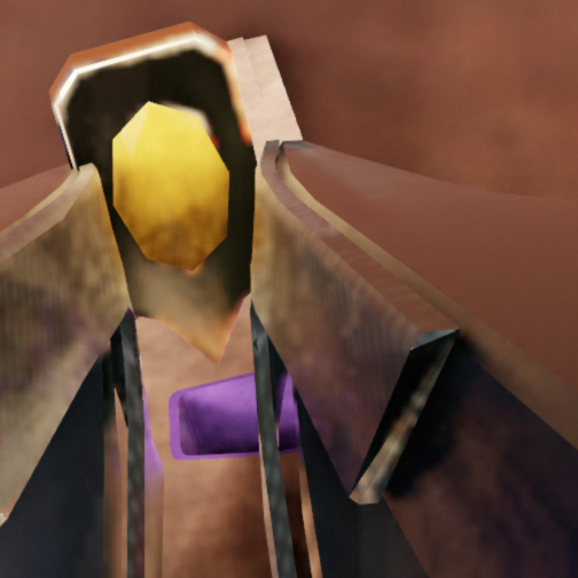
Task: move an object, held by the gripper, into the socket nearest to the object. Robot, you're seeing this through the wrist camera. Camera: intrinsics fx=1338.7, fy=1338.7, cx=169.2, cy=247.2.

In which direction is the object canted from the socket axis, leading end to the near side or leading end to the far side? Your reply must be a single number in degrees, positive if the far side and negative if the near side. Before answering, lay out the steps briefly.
If it were straight, the object would be seen about 52° from end-on
It's seen about 56° from end-on
Its tail end leans 56 - 52 = 4° to the far side, so its leading end points to the near side
=> -4
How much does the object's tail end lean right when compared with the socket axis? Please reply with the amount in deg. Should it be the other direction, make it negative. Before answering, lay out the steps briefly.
Leading end at (215, 358)
20 mm back along its center line: (152, 112)
If it were straight, that would be at (134, 126)
The difference has a component of 20.7 px right
At about 15.36 px/mm, that's 20.7 / 15.36 = 1.3 mm
Its tail end leans asin(1.3 / 20) = 4° that way, so its leading end points left
=> 4
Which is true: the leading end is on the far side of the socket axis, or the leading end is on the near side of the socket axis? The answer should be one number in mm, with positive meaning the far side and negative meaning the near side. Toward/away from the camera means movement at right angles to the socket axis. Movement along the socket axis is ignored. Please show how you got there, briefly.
Leading end at (215, 358), socket at (290, 406)
Gap along the axis ≈ 8.0 mm
Pushed straight in, it lands at (243, 437)
Its miss has a component of 15.3 px to the near side
Scale that way ≈ 8.64 px/mm
Offset = 15.3 / 8.64 = 1.8 mm
=> -1.8
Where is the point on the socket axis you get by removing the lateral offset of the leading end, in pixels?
(265, 326)
